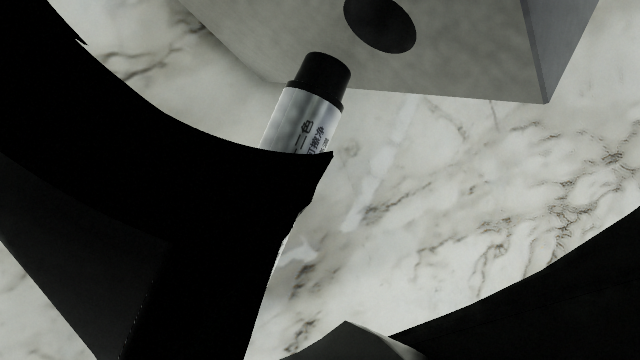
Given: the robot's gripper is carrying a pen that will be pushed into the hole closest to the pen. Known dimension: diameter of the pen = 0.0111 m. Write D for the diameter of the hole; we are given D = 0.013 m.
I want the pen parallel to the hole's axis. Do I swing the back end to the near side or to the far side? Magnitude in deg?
5° to the near side
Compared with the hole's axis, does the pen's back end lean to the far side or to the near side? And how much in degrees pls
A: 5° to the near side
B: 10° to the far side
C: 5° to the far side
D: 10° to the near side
C
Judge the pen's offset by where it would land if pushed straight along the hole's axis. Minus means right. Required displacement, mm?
-3.5 mm
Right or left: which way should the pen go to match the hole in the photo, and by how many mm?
Right, 3.5 mm
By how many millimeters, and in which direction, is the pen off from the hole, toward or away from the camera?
8.1 mm away from the camera
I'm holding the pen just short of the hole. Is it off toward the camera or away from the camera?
It's off away from the camera.
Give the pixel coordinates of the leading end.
(329, 64)
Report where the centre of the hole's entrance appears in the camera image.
(378, 25)
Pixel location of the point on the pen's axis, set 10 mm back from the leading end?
(307, 115)
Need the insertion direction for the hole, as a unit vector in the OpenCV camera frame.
[0.50, -0.85, 0.16]
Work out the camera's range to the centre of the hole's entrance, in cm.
6.2 cm
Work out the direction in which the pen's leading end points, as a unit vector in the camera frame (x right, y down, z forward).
[0.39, -0.92, 0.06]
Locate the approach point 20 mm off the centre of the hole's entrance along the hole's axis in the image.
(315, 128)
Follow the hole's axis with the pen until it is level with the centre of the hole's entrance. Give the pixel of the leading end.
(346, 36)
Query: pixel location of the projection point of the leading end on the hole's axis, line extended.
(359, 56)
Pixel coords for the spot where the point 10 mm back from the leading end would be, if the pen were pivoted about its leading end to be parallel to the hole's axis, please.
(300, 110)
